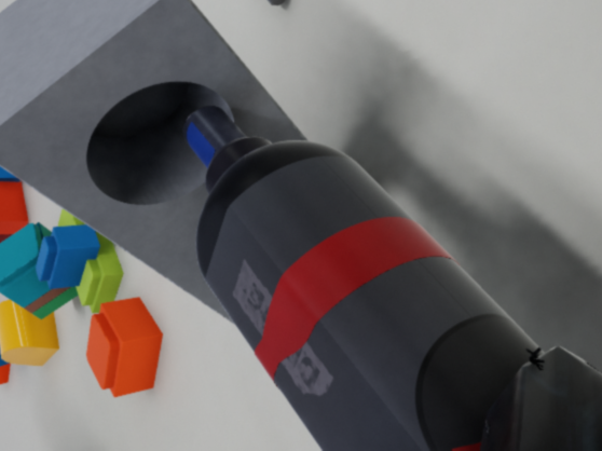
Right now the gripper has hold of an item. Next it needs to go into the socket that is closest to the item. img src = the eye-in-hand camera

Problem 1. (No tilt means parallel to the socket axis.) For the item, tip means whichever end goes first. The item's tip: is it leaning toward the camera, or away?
toward
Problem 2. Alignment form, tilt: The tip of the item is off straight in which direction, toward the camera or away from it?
The tip is off straight by 3° toward the camera.
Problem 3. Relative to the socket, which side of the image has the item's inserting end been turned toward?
Left
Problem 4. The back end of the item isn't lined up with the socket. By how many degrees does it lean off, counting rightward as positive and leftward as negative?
+4°
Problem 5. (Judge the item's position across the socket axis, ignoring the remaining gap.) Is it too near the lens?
Yes
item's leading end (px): [204, 124]
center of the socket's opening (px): [164, 145]
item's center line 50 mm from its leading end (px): [332, 278]
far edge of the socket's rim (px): [194, 189]
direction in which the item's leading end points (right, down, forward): [-0.59, -0.56, 0.58]
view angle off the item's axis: 45°
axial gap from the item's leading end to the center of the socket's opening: 2.0 mm
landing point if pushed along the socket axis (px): [200, 119]
